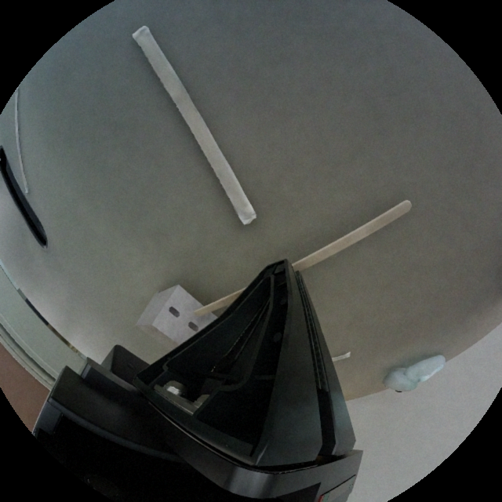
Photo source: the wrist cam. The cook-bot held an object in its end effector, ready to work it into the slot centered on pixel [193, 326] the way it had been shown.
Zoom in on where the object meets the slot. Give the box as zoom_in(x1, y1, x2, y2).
zoom_in(140, 270, 240, 370)
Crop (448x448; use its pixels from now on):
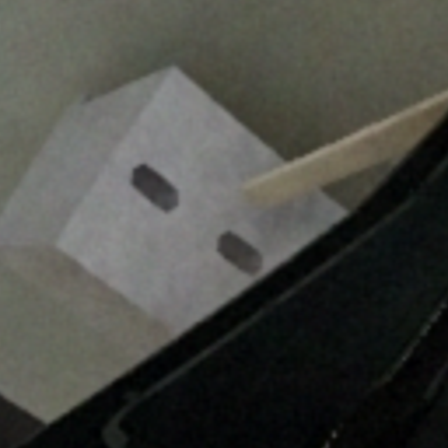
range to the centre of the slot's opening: 14.3 cm
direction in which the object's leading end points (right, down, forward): [-0.77, 0.46, 0.45]
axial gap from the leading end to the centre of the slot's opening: 4.2 mm
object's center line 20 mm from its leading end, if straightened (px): [319, 189]
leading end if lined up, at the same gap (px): [253, 253]
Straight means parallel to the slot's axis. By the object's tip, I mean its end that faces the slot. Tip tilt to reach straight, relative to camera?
8.5° away from the camera.
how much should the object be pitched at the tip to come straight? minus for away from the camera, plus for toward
-8.5°
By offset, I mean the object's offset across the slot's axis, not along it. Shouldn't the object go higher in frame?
No
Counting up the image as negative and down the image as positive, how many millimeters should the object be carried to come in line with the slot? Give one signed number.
+8.4 mm
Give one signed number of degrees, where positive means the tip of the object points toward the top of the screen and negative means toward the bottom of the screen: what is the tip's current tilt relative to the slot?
-10.3
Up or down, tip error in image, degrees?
Down 10.3°
